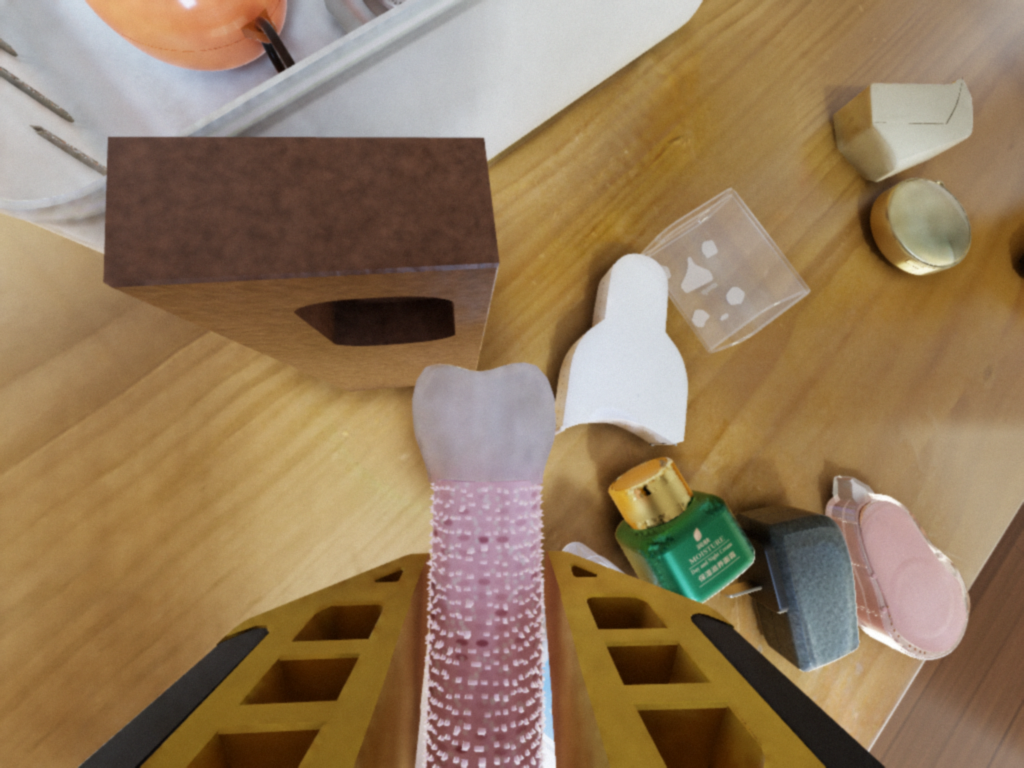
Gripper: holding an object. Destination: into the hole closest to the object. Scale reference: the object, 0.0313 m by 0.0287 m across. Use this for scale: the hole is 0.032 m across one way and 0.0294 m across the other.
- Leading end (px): [491, 374]
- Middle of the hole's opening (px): [387, 325]
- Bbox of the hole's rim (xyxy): [298, 296, 455, 346]
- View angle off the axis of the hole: 72.0 degrees
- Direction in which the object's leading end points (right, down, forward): [0.00, -0.99, 0.13]
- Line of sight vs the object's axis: 80.8 degrees
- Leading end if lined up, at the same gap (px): [392, 382]
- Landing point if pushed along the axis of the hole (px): [485, 320]
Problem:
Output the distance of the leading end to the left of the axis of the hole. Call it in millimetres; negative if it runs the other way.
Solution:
-22
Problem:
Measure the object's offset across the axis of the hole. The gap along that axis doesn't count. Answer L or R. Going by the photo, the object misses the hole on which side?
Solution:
R
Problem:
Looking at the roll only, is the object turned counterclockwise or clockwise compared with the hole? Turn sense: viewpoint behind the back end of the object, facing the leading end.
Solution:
Counterclockwise
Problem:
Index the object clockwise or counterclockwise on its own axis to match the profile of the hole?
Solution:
Clockwise
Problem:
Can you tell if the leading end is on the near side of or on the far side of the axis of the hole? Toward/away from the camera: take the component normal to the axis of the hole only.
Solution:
Far side
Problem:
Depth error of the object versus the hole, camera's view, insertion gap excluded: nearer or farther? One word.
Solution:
farther
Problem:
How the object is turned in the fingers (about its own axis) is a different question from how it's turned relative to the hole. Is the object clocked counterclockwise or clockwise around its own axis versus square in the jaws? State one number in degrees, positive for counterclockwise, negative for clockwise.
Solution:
8.3
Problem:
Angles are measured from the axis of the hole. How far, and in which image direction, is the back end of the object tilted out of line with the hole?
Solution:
6.8° to the left
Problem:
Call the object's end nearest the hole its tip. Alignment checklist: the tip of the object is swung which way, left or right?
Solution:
right
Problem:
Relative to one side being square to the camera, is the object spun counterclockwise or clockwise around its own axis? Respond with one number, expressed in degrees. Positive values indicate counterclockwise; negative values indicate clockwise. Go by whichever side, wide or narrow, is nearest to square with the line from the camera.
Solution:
8.6
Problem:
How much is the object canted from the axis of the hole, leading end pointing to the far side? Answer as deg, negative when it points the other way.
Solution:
-1.3
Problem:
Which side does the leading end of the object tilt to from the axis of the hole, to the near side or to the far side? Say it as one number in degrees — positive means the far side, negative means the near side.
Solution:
-1.3
